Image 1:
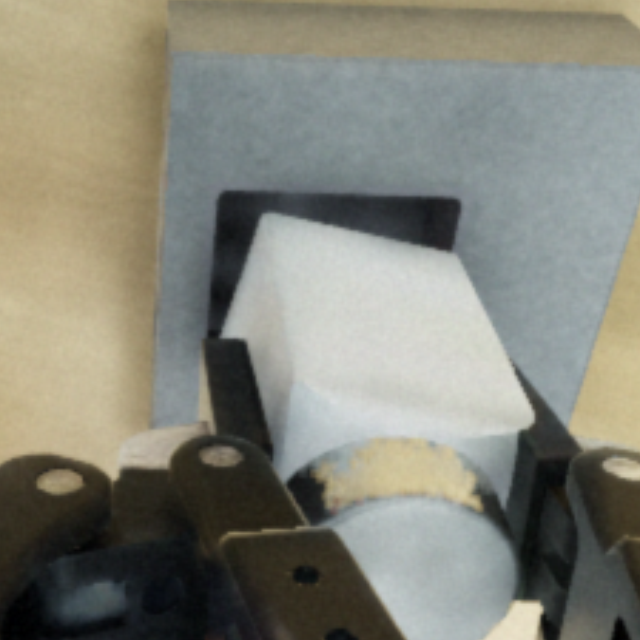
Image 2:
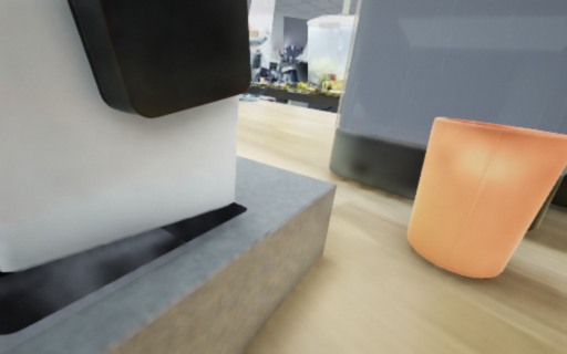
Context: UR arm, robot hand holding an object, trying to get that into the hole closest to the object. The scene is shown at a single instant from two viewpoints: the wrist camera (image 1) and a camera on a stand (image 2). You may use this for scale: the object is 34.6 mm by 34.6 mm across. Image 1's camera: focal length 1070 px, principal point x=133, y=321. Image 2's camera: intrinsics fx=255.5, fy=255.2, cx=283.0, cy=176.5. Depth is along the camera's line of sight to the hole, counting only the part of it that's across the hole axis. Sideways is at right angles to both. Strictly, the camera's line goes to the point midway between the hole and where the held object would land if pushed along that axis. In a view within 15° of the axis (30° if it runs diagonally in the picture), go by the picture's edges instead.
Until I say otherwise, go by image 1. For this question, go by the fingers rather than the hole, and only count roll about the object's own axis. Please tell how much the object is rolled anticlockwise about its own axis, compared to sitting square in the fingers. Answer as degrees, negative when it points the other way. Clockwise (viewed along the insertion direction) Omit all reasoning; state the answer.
-12
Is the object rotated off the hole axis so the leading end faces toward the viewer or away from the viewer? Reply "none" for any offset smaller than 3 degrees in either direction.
none
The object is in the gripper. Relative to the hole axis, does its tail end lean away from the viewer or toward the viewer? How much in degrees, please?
1 degree toward
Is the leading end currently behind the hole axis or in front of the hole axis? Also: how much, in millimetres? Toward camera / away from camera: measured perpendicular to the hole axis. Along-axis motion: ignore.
2.3 mm behind
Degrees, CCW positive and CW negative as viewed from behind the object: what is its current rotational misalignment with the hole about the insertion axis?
-12°
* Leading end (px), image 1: x=328, y=315
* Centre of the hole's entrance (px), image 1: x=325, y=297
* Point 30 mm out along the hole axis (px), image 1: x=351, y=403
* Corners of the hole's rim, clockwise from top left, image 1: x=218, y=190, x=463, y=198, x=420, y=393, x=202, y=386
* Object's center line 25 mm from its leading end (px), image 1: x=350, y=401
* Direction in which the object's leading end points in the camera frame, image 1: [0.02, -0.54, 0.84]
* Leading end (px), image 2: x=118, y=195
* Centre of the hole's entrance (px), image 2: x=108, y=209
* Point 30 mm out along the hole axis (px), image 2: x=89, y=45
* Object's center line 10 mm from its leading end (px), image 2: x=112, y=149
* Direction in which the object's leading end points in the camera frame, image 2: [-0.11, 0.93, 0.34]
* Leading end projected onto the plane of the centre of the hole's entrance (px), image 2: x=119, y=205
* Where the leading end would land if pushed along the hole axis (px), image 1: x=326, y=309
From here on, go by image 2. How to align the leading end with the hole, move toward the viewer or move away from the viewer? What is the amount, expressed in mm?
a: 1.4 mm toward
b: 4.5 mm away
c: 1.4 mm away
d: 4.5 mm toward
a
